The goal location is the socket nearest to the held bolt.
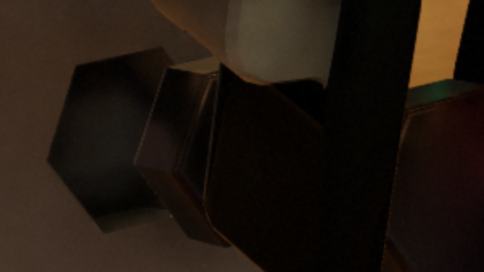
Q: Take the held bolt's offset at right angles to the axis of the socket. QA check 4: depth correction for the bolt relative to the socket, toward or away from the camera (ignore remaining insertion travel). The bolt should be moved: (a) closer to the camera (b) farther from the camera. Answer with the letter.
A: a
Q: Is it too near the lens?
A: No
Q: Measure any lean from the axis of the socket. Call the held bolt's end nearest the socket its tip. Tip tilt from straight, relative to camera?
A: 2.1° toward the camera.
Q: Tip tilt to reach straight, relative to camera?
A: 2.1° away from the camera.
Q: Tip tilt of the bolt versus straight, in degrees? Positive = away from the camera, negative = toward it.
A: -2.1°
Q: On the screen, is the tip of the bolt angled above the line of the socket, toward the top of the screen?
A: Yes
